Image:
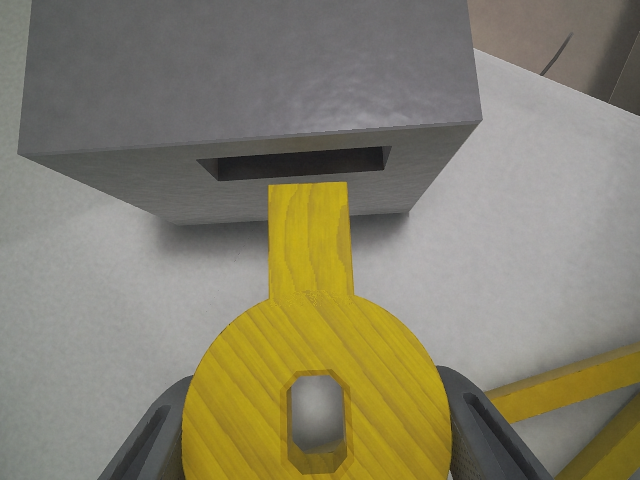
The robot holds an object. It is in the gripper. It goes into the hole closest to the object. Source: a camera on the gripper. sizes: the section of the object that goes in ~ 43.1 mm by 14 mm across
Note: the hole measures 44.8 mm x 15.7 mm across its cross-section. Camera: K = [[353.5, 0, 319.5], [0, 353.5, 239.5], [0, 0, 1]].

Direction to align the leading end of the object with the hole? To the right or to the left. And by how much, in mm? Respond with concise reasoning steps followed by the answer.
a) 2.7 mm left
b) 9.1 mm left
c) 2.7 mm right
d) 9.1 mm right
Leading end at x=308, y=194, hole at x=296, y=165
Gap along the axis ≈ 7.3 mm
Pushed straight in, it lands at x=307, y=165
Its miss has a component of 10.7 px to the right
Scale that way ≈ 4.03 px/mm
Offset = 10.7 / 4.03 = 2.7 mm
Final answer: a

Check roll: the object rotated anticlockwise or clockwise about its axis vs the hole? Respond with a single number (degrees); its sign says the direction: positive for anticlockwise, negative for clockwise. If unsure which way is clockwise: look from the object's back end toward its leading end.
-3

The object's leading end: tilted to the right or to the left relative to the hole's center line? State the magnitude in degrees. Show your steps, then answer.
Leading end at x=308, y=194
50 mm back along its center line: x=316, y=416
If it were straight, that would be at x=318, y=410
The difference has a component of 2.2 px to the left
At about 4.62 px/mm, that's 2.2 / 4.62 = 0.5 mm
Its back end leans asin(0.5 / 50) = 1° that way, so its leading end points to the right
Final answer: 1° right

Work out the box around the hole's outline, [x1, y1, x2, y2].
[194, 145, 392, 181]

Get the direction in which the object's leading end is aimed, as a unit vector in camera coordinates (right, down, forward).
[-0.04, -0.97, 0.25]

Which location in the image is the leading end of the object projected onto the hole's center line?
x=297, y=193
